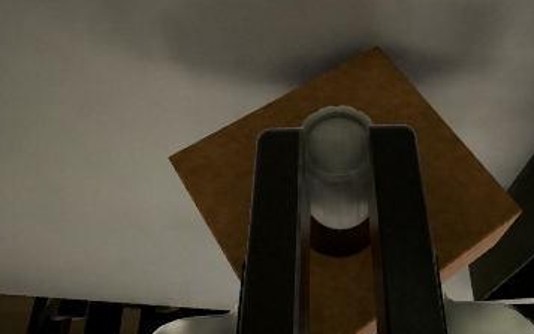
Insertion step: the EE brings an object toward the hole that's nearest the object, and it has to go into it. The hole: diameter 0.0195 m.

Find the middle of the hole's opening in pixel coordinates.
(338, 213)

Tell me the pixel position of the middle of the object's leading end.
(340, 194)

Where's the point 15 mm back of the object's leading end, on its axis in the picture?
(339, 170)

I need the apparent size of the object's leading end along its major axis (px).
71

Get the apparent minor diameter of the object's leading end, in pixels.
68

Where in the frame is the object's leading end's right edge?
(376, 194)

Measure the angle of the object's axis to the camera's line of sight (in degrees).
17

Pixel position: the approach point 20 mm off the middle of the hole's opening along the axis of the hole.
(338, 175)

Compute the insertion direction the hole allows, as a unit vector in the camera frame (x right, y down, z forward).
[-0.05, 0.49, 0.87]

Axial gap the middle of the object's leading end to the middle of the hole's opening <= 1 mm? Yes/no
no

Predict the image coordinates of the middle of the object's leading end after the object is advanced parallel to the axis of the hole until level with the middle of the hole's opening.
(341, 212)

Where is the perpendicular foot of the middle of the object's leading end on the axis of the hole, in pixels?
(338, 195)

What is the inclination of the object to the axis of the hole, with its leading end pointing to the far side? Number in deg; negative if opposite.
6

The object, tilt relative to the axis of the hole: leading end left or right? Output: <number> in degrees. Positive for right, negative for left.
1

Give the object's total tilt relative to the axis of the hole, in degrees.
6
